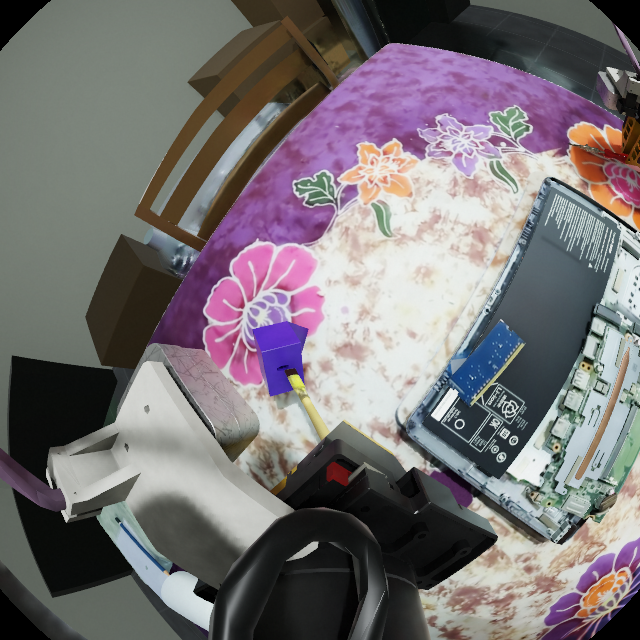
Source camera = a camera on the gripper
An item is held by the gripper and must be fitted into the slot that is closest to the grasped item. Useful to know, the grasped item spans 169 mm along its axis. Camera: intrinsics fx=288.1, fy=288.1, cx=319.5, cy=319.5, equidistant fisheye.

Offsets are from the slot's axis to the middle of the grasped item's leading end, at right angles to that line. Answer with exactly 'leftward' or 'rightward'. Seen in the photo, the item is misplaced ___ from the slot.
rightward
